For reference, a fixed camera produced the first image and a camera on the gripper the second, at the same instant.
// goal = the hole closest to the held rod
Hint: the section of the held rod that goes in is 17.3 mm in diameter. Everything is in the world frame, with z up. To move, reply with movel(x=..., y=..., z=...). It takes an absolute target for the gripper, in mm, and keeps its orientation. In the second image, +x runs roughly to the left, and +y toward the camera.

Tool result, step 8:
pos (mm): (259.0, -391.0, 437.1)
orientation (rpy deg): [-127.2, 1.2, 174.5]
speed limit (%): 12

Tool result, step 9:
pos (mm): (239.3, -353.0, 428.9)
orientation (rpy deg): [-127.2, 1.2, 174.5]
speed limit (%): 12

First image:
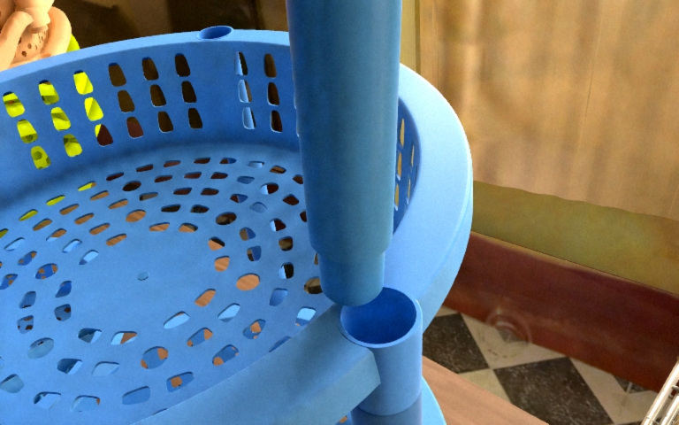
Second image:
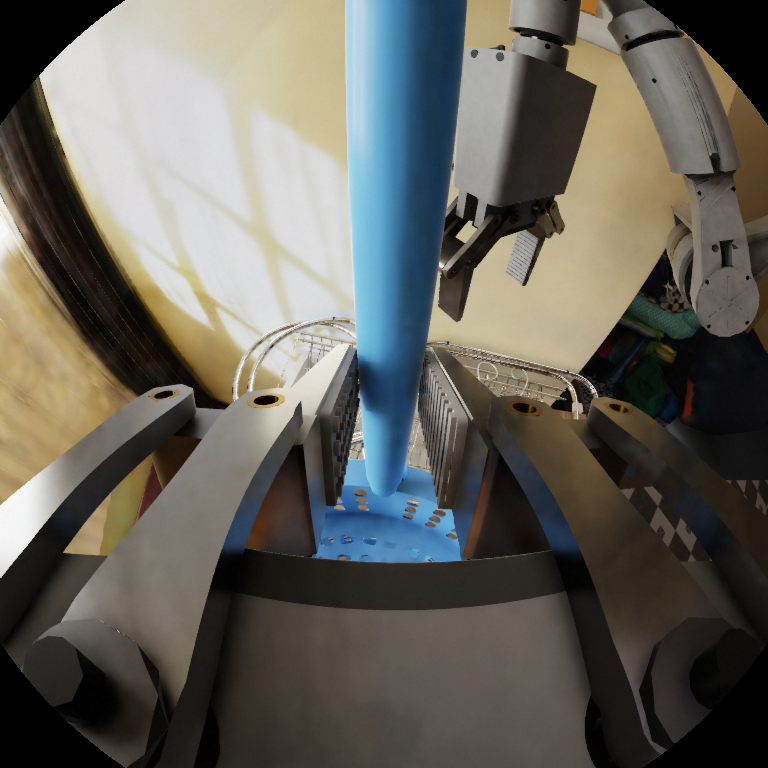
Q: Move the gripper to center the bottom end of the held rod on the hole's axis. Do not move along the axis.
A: movel(x=233.8, y=-362.6, z=428.9)
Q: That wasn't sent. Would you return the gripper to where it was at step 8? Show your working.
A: Now at (239.3, -353.0, 428.9)
Move by (19.7, -38.0, 8.2)
x: 239.3 + 19.7 = 259.0
y: -353.0 - 38.0 = -391.0
z: 428.9 + 8.2 = 437.1
So: movel(x=259.0, y=-391.0, z=437.1)
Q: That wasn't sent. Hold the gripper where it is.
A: movel(x=239.3, y=-353.0, z=428.9)
